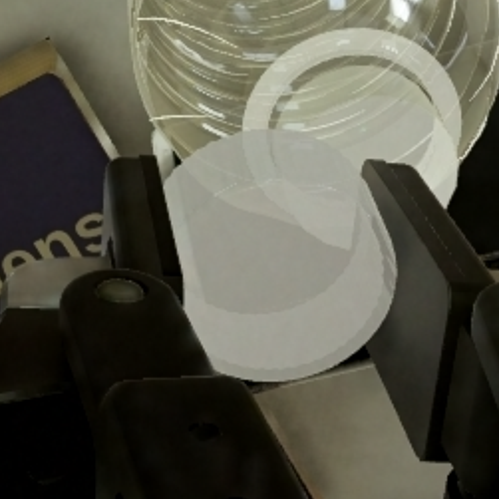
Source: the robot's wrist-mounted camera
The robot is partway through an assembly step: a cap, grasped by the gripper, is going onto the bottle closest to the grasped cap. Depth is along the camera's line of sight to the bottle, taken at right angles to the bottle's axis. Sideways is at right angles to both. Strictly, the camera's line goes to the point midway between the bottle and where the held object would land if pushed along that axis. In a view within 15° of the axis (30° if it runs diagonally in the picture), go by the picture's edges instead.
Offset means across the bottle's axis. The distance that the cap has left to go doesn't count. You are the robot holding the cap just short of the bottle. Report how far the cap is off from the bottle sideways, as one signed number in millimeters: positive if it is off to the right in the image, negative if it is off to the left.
-16 mm

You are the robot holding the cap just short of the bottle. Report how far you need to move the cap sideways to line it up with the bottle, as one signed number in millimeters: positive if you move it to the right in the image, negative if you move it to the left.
+16 mm

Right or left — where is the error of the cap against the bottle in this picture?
Left

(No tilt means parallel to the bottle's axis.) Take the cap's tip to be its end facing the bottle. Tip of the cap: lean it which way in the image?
Right

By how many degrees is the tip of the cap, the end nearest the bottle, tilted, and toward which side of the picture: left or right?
2° to the left
